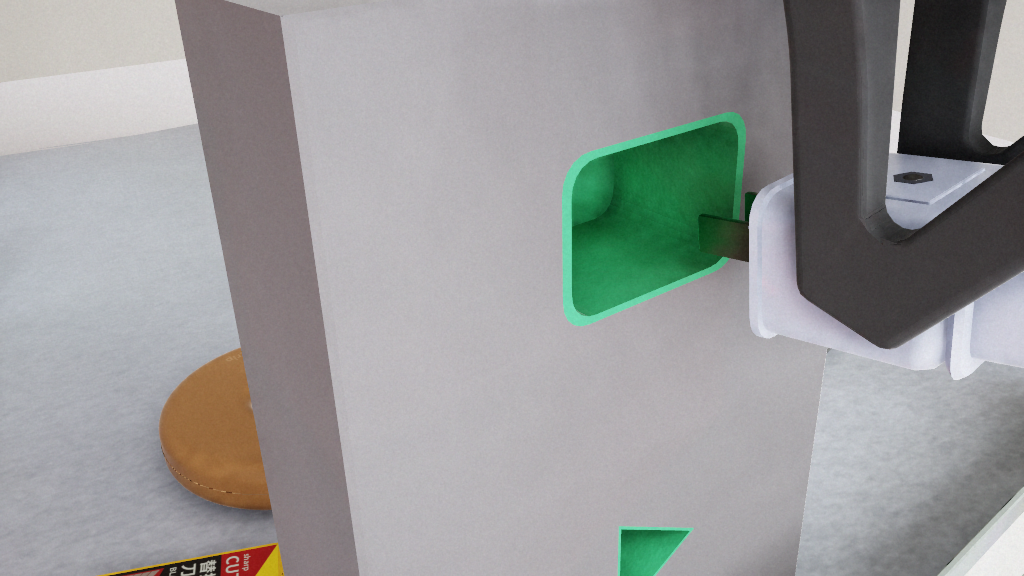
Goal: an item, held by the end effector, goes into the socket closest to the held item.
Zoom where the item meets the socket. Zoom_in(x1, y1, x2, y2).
zoom_in(500, 0, 940, 440)
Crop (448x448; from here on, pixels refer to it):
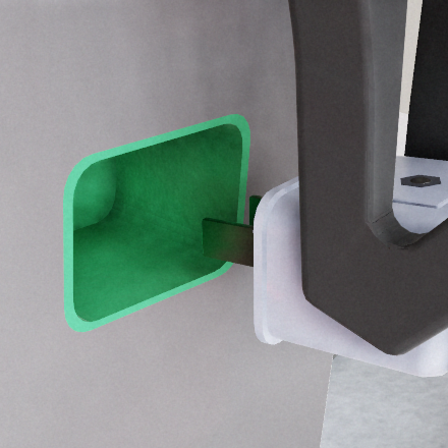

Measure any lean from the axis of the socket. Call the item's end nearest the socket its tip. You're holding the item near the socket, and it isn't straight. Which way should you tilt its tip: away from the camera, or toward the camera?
away

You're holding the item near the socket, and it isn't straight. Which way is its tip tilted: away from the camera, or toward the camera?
toward

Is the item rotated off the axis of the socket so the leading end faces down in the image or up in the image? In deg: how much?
Down, 8°

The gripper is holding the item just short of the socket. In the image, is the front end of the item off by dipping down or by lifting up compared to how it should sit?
down

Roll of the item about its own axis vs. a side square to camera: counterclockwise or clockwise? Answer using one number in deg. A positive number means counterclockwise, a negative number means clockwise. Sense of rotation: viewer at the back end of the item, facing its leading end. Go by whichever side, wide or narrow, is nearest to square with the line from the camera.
+23

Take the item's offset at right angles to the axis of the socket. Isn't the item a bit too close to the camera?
No

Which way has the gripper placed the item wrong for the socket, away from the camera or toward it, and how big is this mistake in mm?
Away from the camera, 11 mm.

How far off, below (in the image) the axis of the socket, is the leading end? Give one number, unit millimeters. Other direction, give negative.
-3

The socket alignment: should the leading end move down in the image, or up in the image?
Down

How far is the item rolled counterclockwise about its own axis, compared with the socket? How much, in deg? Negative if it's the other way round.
0
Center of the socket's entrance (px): (161, 221)
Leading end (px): (227, 224)
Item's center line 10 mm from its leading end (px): (283, 234)
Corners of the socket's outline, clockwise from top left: (72, 168), (245, 117), (233, 263), (73, 330)
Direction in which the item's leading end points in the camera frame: [-0.69, -0.21, 0.70]
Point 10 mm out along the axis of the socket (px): (210, 240)
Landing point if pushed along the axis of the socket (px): (208, 217)
